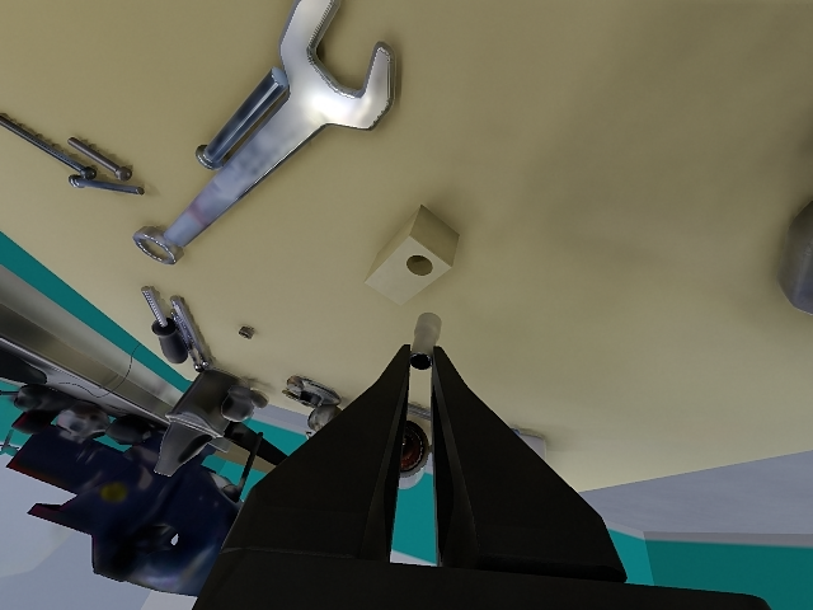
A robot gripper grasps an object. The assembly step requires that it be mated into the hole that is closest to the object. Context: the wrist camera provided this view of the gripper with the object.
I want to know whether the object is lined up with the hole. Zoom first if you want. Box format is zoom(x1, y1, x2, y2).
zoom(370, 210, 560, 400)
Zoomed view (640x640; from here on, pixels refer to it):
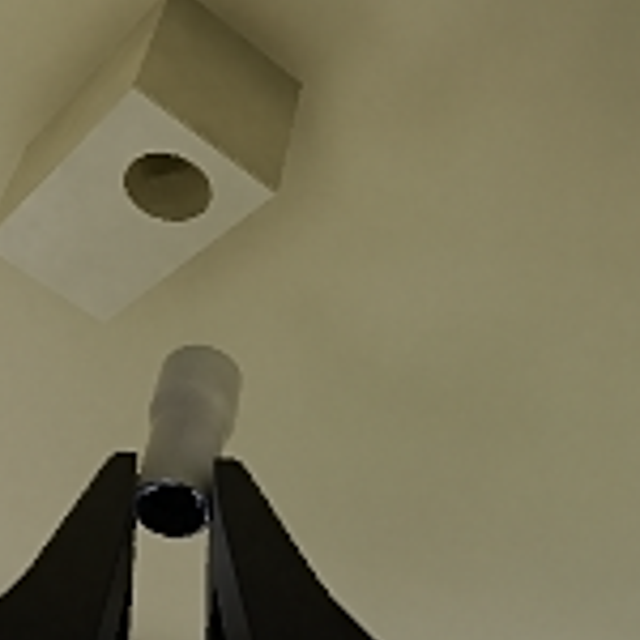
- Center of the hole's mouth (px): (167, 188)
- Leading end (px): (201, 377)
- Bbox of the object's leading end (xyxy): [160, 343, 242, 408]
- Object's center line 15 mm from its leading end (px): (184, 452)
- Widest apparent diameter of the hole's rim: 91 px
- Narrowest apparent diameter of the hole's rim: 66 px
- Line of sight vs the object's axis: 39°
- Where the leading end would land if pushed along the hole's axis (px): (221, 296)
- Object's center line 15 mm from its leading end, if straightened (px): (177, 471)
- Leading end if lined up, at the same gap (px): (140, 269)
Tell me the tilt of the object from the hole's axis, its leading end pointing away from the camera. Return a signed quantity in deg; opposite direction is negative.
15
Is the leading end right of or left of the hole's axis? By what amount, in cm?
1.1 cm right
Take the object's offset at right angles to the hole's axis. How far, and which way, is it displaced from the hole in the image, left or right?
11 mm right
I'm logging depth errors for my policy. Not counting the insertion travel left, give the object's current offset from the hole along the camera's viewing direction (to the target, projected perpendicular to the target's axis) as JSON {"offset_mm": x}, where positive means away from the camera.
{"offset_mm": 18}
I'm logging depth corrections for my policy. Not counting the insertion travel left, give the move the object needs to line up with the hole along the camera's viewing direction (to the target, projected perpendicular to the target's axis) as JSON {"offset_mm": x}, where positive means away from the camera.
{"offset_mm": -18}
